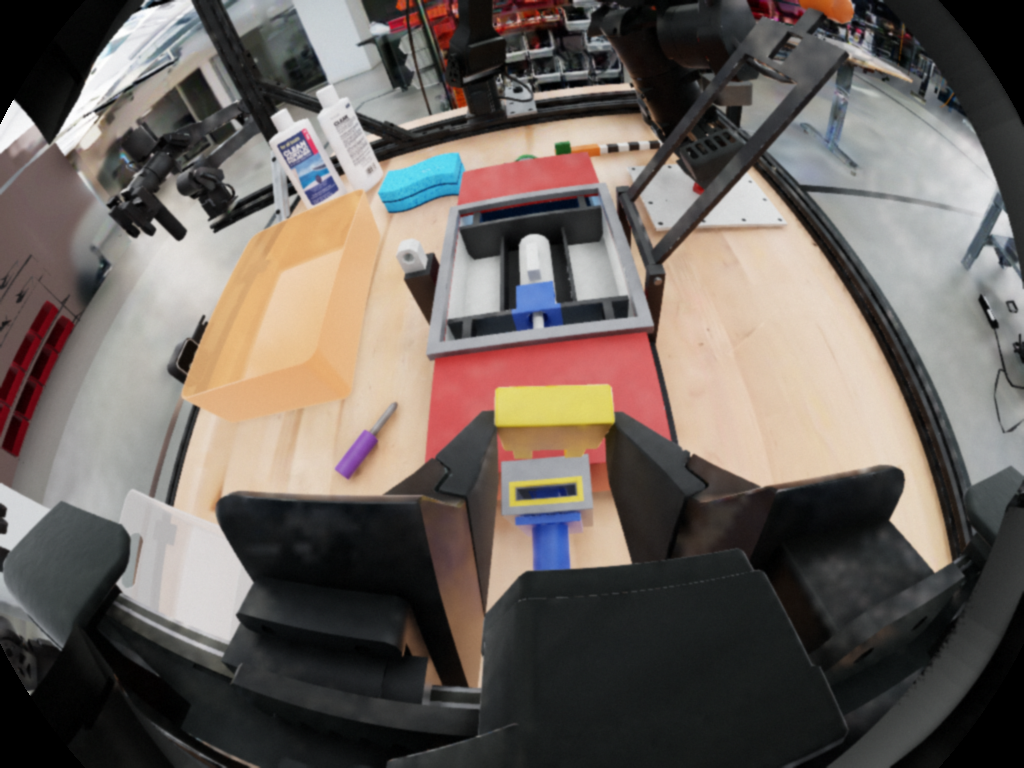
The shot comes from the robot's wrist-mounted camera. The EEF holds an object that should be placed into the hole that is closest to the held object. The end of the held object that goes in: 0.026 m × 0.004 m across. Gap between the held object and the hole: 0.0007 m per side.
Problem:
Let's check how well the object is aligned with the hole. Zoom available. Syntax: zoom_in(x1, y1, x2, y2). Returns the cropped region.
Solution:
zoom_in(420, 330, 640, 550)
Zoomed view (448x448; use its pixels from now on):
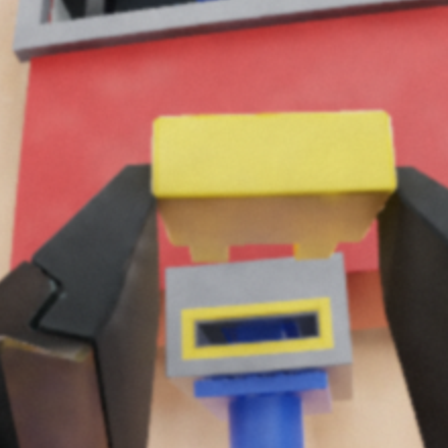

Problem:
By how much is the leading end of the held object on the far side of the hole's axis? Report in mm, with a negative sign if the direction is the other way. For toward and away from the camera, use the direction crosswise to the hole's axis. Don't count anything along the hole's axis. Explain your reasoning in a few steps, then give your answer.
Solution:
Leading end at (260, 255), hole at (256, 329)
Gap along the axis ≈ 29.7 mm
Pushed straight in, it lands at (275, 300)
Its miss has a component of 19.6 px farther from the camera
Scale that way ≈ 4.17 px/mm
Offset = 19.6 / 4.17 = 4.7 mm
=> 4.7

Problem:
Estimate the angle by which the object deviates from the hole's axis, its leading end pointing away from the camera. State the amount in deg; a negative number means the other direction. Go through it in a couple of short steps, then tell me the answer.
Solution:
Leading end at (260, 255)
50 mm back along its center line: (270, 179)
If it were straight, that would be at (218, 128)
The difference has a component of 62.2 px closer to the camera
At about 6.4 px/mm, that's 62.2 / 6.4 = 9.7 mm
Its rear end leans asin(9.7 / 50) = 11° that way, so its leading end points farther from the camera
=> 11

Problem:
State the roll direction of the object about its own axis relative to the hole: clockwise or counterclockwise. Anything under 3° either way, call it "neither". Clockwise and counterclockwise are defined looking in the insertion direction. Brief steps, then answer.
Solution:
Across its leading end, its midline runs from (197, 256) to (323, 253)
Matched to the hole, that would run from (197, 258) to (323, 251)
So it's rolled about 2° clockwise
=> neither

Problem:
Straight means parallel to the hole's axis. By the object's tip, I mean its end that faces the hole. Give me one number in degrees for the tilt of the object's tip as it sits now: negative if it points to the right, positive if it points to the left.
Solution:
+5°

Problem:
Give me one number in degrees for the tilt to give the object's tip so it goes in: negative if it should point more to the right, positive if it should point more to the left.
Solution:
-5°

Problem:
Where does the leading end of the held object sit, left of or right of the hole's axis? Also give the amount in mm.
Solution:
right, 6.5 mm

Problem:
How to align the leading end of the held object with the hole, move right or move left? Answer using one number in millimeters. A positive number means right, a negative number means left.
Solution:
-6.5
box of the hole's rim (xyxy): [194, 309, 320, 347]
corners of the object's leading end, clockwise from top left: (197, 250), (323, 246), (323, 259), (197, 262)
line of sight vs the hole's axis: 17°
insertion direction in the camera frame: [0.20, 0.51, 0.84]
